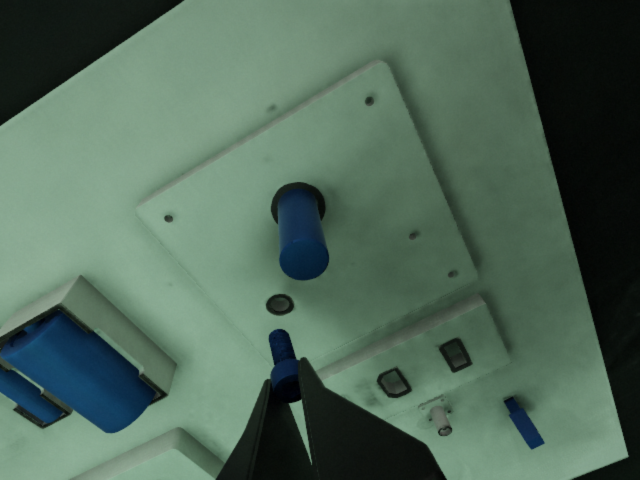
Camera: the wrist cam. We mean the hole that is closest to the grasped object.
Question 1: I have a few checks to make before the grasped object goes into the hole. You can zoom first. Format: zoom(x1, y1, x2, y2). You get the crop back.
zoom(200, 200, 410, 410)
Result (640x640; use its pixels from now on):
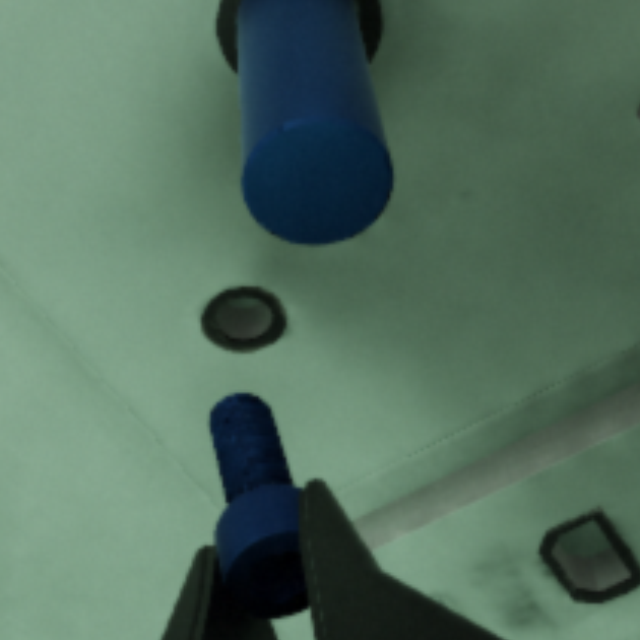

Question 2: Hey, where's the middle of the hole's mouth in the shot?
x=244, y=320

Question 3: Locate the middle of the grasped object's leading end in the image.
x=240, y=417

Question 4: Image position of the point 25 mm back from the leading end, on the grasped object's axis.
x=276, y=557

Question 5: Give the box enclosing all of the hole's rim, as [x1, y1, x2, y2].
[215, 297, 272, 342]

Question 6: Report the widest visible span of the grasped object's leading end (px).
65 px

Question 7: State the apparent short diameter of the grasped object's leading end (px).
50 px

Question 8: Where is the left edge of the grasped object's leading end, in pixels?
x=208, y=422

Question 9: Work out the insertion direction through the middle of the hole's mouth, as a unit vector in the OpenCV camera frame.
[-0.10, -0.48, 0.87]

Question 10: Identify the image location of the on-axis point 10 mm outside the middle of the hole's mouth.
x=245, y=363

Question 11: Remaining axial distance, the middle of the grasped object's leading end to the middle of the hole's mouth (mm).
29 mm

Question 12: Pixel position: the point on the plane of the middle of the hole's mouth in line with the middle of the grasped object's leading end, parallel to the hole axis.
x=237, y=282

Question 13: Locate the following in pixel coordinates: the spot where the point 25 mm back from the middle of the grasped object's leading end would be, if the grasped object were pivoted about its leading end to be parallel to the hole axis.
x=244, y=572

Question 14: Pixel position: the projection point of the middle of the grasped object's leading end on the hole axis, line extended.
x=248, y=458

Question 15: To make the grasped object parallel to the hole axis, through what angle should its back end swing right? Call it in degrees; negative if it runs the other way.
-8.5

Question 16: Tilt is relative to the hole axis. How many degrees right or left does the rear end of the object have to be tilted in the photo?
8.5° left.

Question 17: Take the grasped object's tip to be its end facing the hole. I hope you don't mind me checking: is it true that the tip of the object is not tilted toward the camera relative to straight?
Yes

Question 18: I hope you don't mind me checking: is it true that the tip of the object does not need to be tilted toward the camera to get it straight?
No

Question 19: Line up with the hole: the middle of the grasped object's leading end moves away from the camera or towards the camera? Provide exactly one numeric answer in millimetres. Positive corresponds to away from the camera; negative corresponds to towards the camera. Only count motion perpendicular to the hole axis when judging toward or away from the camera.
7

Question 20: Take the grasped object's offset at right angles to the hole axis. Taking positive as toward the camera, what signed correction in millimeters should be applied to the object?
-7 mm
